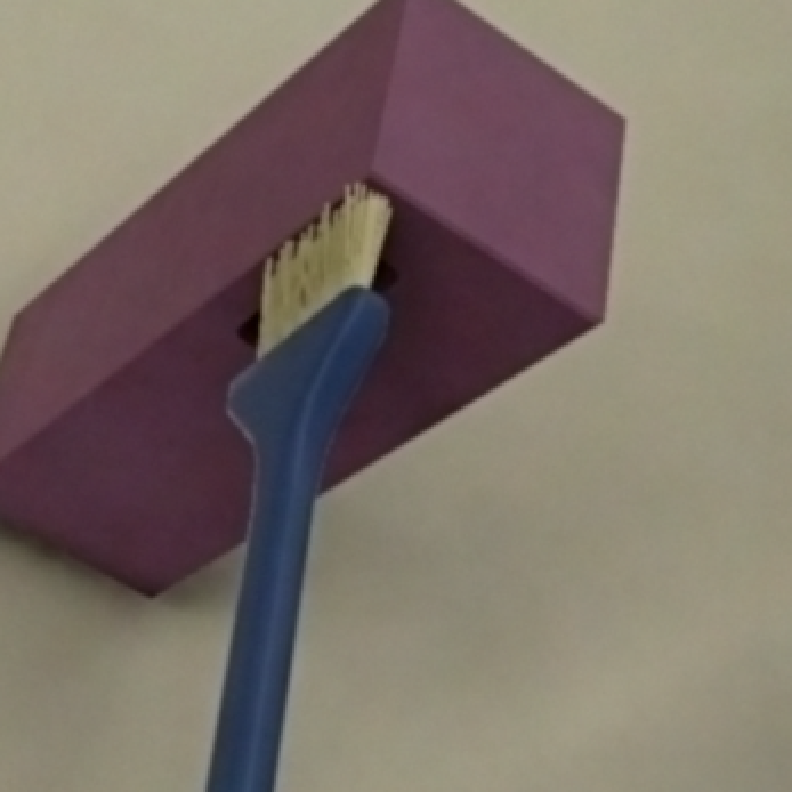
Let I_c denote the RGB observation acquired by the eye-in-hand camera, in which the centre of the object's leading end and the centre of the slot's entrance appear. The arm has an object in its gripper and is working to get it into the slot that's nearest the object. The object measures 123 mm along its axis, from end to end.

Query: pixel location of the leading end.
(325, 234)

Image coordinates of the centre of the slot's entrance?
(315, 305)

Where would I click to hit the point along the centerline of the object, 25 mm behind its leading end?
(298, 404)

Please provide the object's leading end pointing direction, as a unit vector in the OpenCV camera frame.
[0.16, -0.71, 0.69]

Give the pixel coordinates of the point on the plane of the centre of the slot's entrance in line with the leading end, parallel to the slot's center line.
(329, 215)

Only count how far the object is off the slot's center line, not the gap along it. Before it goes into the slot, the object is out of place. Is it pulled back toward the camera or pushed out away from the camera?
Pulled back

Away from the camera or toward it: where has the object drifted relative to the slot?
Toward it

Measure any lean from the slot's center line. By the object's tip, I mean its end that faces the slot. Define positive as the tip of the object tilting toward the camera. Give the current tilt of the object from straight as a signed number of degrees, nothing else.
-7
